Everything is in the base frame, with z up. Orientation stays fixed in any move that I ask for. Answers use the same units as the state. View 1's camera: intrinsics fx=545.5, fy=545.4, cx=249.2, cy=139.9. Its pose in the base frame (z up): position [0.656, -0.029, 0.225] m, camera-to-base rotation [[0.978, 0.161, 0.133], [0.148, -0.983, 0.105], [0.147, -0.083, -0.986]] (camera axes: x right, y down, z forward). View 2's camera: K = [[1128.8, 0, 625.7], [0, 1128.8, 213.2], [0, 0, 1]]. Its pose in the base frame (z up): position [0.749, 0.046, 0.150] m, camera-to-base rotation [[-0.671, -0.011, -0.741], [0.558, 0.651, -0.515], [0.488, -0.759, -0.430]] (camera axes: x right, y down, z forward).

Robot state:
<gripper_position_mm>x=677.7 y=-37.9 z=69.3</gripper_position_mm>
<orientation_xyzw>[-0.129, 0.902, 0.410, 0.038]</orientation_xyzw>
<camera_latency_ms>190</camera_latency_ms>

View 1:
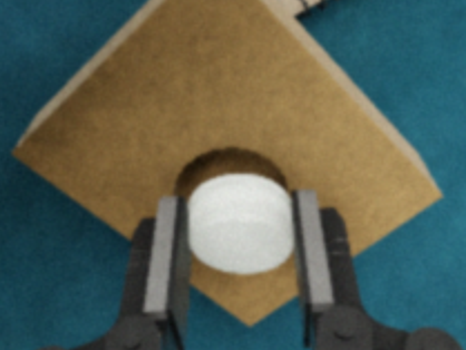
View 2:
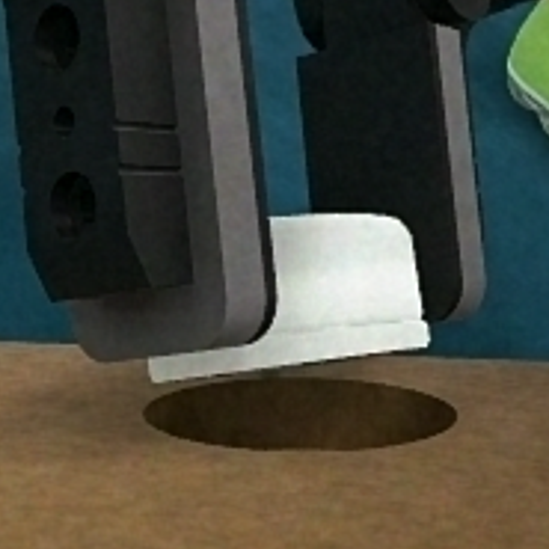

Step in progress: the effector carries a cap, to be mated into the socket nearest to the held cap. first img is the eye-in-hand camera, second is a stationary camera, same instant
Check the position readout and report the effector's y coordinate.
-37.9 mm
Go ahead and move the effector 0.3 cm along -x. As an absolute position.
x=674.7 y=-37.9 z=69.3
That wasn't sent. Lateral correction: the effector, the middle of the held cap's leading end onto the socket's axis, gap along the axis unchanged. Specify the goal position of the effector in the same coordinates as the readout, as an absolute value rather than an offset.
x=675.3 y=-38.9 z=68.6
